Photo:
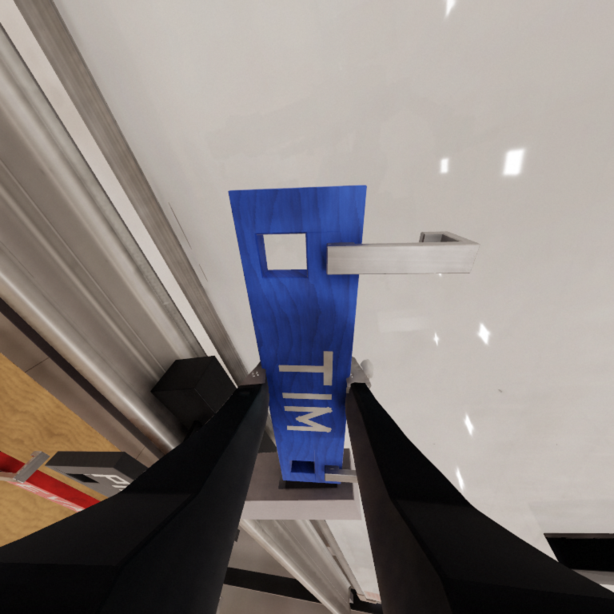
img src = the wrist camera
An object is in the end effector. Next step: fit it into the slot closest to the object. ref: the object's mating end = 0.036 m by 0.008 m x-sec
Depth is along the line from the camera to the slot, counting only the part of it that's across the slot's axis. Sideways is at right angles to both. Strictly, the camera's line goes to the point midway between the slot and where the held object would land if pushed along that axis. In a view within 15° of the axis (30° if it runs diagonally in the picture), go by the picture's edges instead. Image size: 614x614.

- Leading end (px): (311, 474)
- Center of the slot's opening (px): (307, 477)
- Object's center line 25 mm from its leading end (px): (310, 453)
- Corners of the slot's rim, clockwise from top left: (281, 468), (336, 466), (337, 487), (278, 489)
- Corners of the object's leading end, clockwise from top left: (284, 466), (339, 469), (340, 484), (282, 480)
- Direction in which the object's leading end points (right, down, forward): [0.04, 0.87, 0.49]
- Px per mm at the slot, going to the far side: 1.6
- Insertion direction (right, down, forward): [0.25, 0.82, 0.51]
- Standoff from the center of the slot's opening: 9.3 mm
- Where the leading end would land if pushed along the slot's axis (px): (315, 480)
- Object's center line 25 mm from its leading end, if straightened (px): (301, 456)

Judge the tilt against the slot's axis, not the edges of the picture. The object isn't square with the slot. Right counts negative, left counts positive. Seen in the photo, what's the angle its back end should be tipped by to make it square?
12°

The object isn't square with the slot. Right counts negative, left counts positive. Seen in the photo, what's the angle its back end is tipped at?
-12°

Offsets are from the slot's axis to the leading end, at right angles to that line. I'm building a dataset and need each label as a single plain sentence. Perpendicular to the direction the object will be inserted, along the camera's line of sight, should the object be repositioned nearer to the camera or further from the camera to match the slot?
It should be repositioned further from the camera.

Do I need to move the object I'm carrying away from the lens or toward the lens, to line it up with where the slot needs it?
I need to move it away from the lens.
